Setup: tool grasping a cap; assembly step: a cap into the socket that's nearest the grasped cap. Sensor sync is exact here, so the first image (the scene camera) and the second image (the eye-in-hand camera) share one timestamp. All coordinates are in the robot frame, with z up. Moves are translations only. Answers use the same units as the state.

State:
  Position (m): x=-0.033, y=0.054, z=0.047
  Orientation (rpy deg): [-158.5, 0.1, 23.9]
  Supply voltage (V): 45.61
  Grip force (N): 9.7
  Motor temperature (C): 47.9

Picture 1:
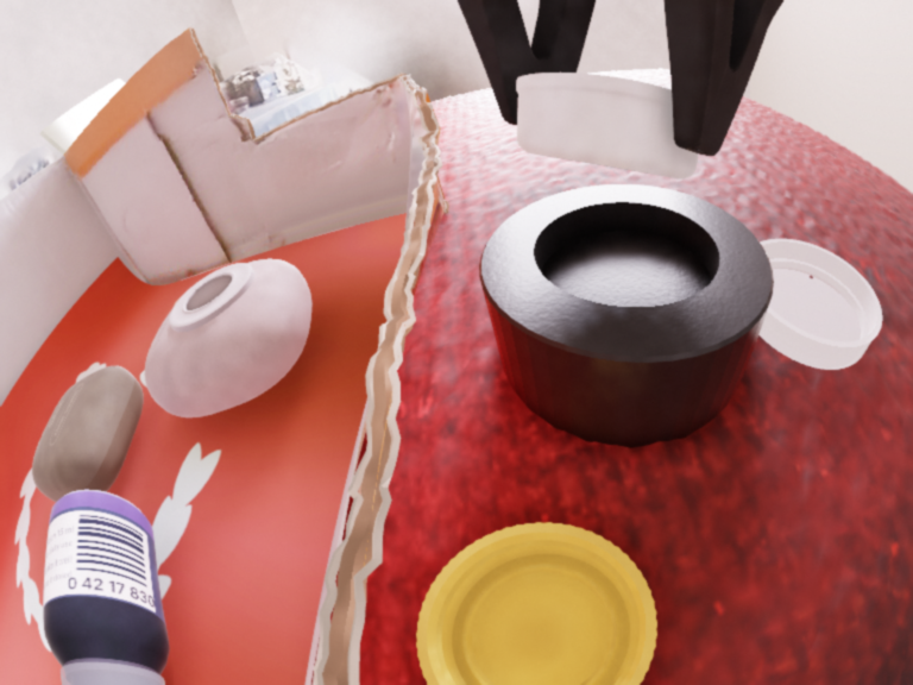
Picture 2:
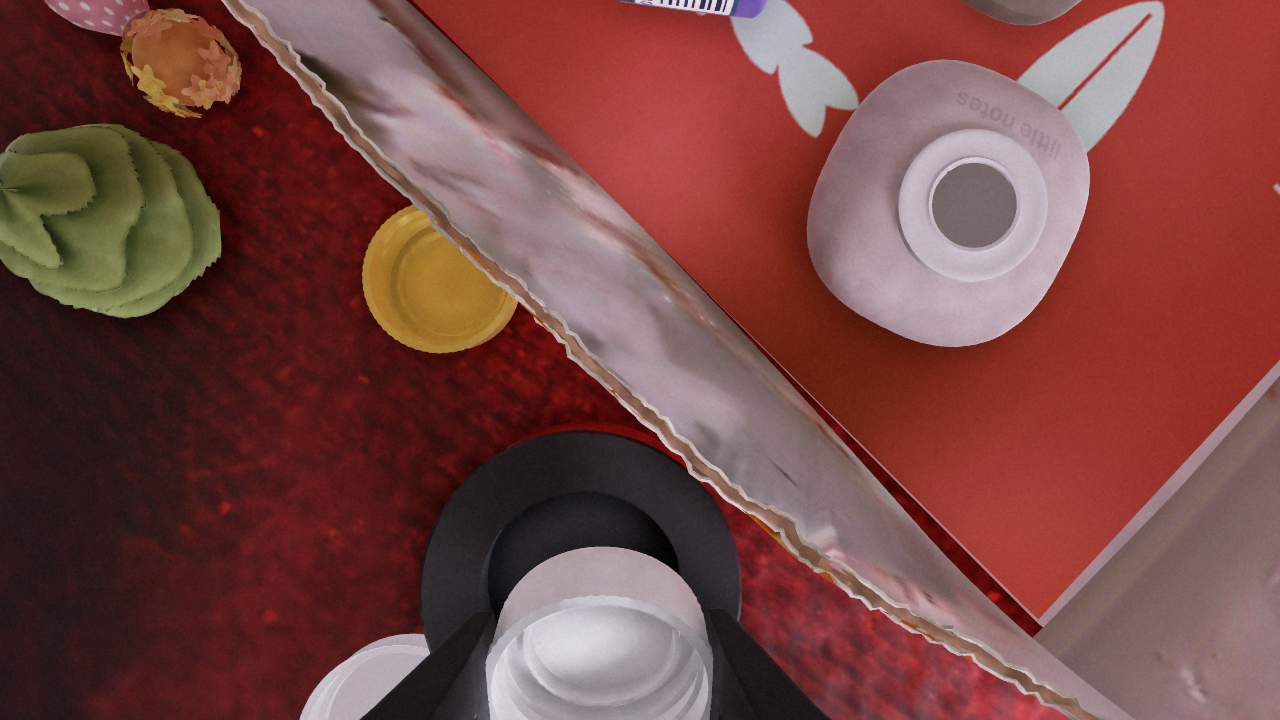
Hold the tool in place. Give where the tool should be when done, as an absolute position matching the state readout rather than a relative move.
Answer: x=-0.033, y=0.054, z=0.047
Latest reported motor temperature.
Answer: 47.9 C
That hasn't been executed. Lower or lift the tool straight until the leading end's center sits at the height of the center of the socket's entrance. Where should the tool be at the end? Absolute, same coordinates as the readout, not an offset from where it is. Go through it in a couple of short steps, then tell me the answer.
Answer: Now at x=-0.033, y=0.054, z=0.047
Move by x=0.000, y=0.000, z=-0.017
x: -0.033 + 0.000 = -0.033
y: 0.054 + 0.000 = 0.054
z: 0.047 - 0.017 = 0.030
=> x=-0.033, y=0.054, z=0.030
